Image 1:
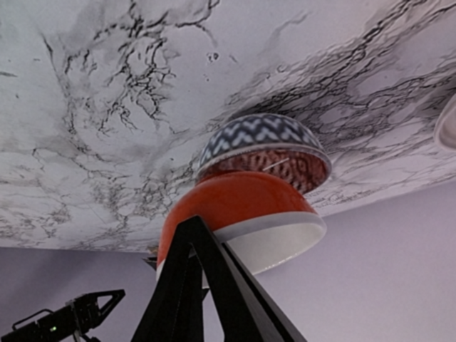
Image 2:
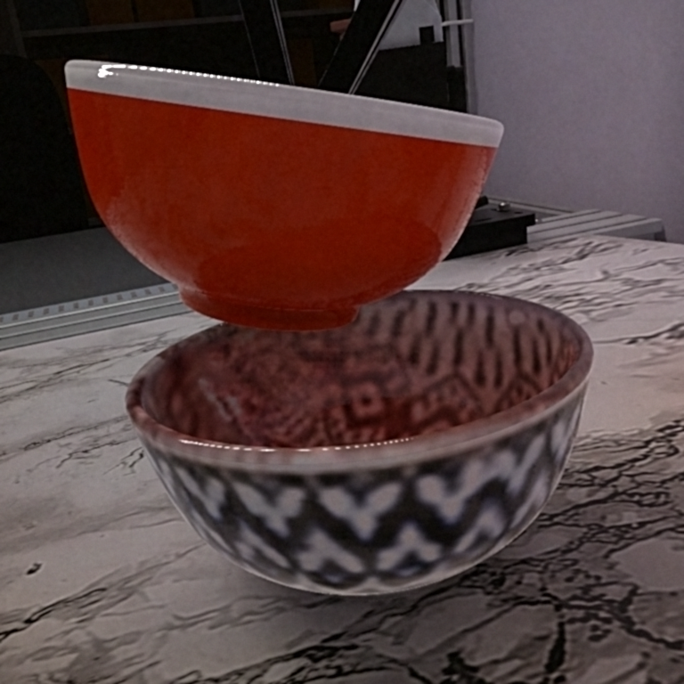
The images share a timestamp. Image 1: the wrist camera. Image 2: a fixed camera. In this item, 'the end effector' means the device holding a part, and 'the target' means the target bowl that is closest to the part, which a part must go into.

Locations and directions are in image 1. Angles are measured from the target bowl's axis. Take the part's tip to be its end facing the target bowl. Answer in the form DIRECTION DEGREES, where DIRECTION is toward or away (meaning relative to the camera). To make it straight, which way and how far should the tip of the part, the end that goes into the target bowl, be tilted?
toward 7
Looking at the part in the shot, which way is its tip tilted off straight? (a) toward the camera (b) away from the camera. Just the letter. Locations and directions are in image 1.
b
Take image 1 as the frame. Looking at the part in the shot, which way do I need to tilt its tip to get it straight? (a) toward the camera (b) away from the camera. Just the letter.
a
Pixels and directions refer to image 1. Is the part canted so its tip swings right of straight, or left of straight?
Left
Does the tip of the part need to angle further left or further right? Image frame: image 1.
Further right
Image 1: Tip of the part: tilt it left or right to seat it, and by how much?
Right by 13°
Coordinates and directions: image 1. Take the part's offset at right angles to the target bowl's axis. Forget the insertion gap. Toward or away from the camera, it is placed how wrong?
Too much toward the camera
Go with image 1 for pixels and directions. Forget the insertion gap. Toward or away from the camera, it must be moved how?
Away from the camera
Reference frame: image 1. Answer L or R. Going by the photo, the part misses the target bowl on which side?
L
